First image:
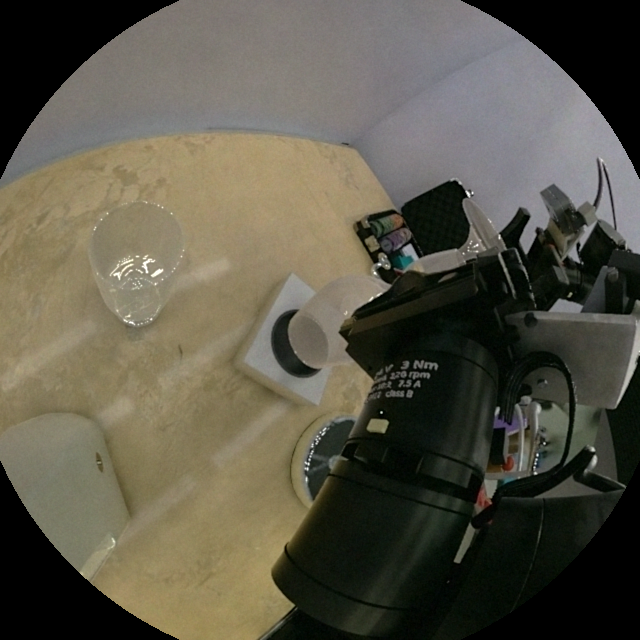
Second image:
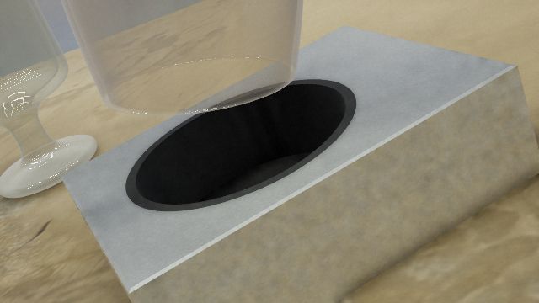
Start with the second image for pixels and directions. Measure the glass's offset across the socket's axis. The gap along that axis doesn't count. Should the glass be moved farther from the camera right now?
No
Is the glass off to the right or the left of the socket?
It's off to the left.
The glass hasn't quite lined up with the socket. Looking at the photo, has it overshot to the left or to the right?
It has overshot to the left.
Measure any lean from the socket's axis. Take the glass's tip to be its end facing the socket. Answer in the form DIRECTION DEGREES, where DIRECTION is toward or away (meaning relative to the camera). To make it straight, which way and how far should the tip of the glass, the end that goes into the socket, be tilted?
away 2
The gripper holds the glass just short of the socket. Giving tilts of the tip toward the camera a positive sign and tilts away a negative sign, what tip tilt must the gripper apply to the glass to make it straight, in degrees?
-2°
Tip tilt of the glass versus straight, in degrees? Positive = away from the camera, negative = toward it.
-2°
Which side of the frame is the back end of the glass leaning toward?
Right
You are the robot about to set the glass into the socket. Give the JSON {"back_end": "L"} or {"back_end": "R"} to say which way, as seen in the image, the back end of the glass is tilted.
{"back_end": "R"}
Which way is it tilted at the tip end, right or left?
left
